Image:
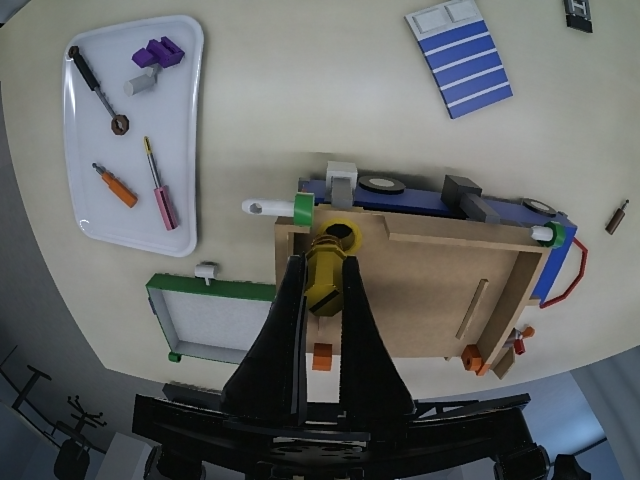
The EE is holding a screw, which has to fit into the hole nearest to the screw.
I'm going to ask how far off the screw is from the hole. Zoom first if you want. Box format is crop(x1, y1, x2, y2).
crop(250, 200, 380, 330)
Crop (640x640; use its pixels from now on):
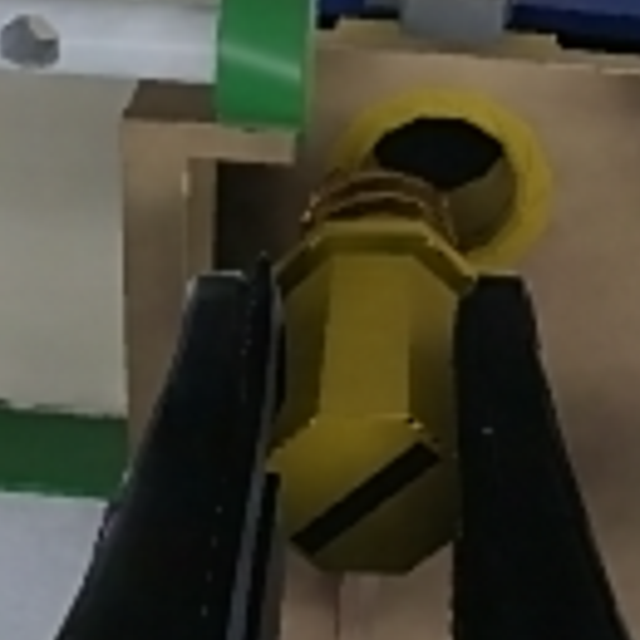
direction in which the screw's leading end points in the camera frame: [0.05, -0.47, 0.88]
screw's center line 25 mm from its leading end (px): x=373, y=334
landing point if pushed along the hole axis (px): x=379, y=216
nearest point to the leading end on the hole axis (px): x=437, y=196

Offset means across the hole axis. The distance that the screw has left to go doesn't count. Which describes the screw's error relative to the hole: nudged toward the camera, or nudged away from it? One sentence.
It's nudged away from the camera.

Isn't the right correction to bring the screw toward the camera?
Yes

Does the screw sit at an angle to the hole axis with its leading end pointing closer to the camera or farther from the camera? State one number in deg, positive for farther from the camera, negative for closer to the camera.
0.1
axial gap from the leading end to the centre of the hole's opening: 1 mm
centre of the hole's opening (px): x=437, y=193
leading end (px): x=379, y=220
